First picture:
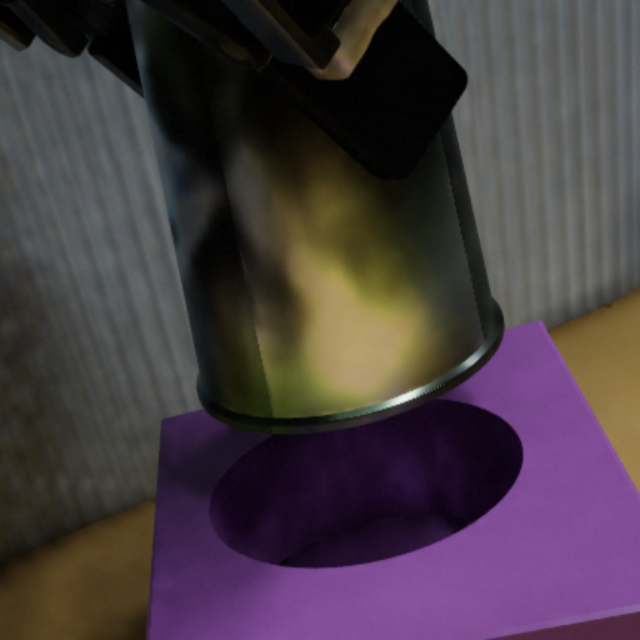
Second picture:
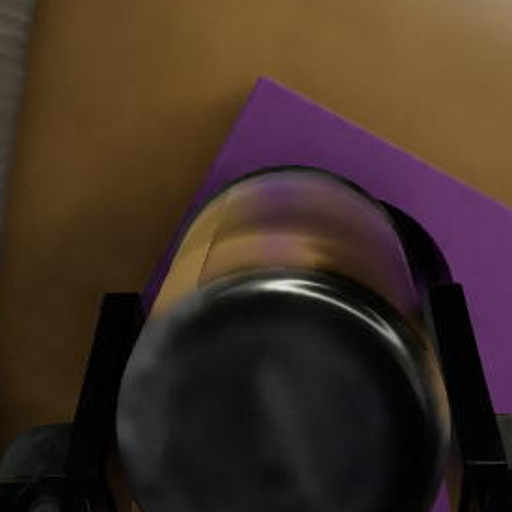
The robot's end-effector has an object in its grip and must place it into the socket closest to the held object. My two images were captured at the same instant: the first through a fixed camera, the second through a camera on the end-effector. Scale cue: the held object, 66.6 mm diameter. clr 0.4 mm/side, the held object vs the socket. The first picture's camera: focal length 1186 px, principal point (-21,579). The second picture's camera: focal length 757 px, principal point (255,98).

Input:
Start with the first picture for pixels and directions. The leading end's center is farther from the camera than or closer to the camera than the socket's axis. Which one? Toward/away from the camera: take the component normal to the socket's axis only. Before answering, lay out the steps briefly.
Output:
The first picture: leading end at (343,354), socket at (358,476)
The second picture: leading end at (291,287), socket at (341,305)
Let g be the gap along the axis, d the offset away from the first picture's camera, and s the offset to the right in the first picture
s ≈ 3.0 mm
In the first picture it looks 27.5 mm out along the axis: 0.86 g + 0.51 d = 27.5
In the second picture it looks -13.0 mm across the axis (right is positive): -0.83 d + 0.55 s = -13.0
Solving: g = 21.5 mm, d = 17.7 mm
Answer: Farther

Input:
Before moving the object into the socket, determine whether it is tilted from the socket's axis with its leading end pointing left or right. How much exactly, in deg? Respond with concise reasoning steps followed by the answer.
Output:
Leading end at (343,354)
50 mm back along its center line: (298,137)
If it were straight, that would be at (293,138)
The difference has a component of 4.8 px right
At about 5.2 px/mm, that's 4.8 / 5.2 = 0.9 mm
Its rear end leans asin(0.9 / 50) = 1° that way, so its leading end points left
Answer: Left, 1 deg

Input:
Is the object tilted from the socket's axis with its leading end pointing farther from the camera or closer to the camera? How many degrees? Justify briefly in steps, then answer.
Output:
Leading end at (343,354)
50 mm back along its center line: (298,137)
If it were straight, that would be at (293,138)
The difference has a component of 0.9 px closer to the camera
At about 1.37 px/mm, that's 0.9 / 1.37 = 0.7 mm
Its rear end leans asin(0.7 / 50) = 1° that way, so its leading end points farther from the camera
Answer: Farther, 1 deg
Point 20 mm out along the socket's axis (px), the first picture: (339,399)
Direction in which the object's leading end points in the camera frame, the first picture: [0.34, 0.79, 0.51]
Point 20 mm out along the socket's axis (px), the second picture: (343,326)
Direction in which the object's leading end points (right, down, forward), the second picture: [0.06, 0.00, 1.00]
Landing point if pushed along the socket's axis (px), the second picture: (293,268)
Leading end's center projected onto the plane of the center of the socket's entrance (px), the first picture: (362,435)
